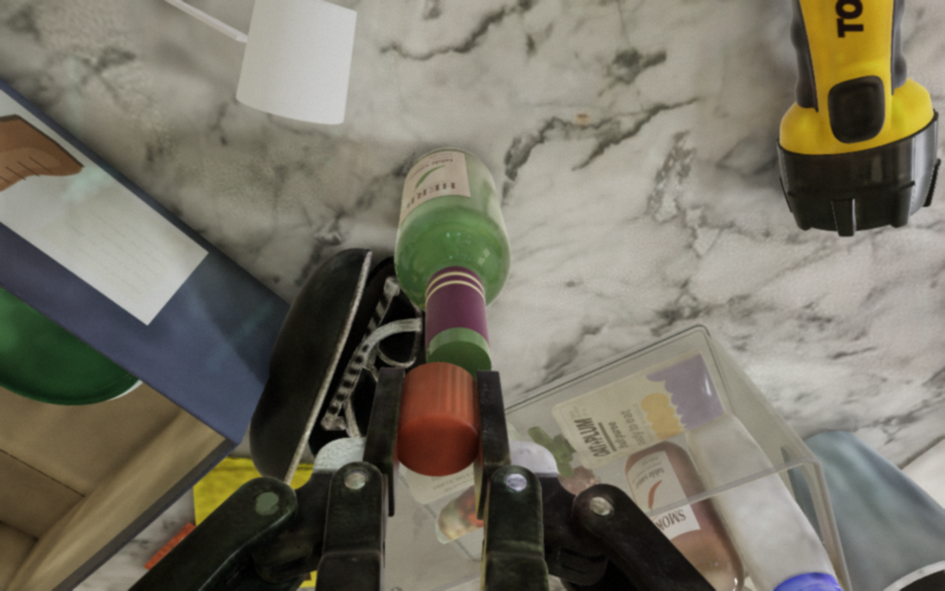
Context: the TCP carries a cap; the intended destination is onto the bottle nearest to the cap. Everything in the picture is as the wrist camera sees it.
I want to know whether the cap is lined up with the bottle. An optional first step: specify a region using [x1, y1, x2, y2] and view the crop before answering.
[350, 320, 520, 490]
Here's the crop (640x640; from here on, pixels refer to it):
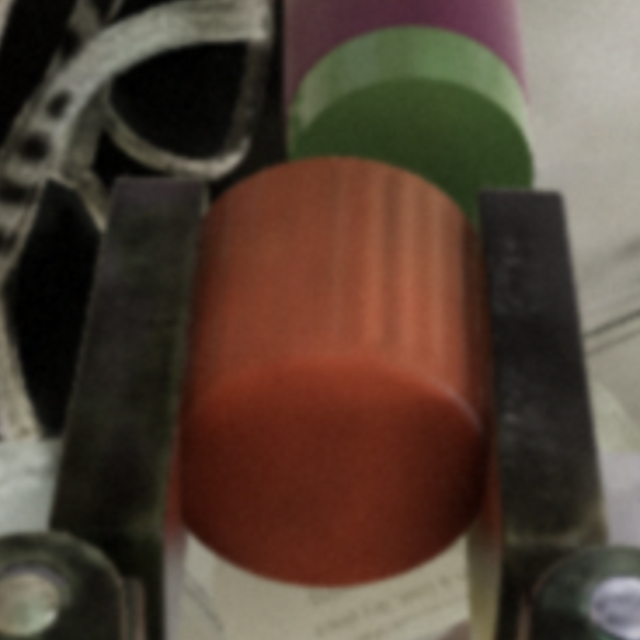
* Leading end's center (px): [334, 275]
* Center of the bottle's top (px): [411, 180]
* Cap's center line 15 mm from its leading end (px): [330, 411]
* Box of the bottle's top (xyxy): [287, 78, 534, 277]
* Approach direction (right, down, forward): [-0.05, -0.50, 0.87]
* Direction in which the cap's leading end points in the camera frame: [-0.03, -0.51, 0.86]
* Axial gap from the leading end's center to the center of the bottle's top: 10.2 mm
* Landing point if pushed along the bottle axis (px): [334, 195]

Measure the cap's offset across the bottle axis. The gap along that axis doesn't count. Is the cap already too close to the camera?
No

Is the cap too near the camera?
No

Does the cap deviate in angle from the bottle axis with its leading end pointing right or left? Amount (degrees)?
1° right
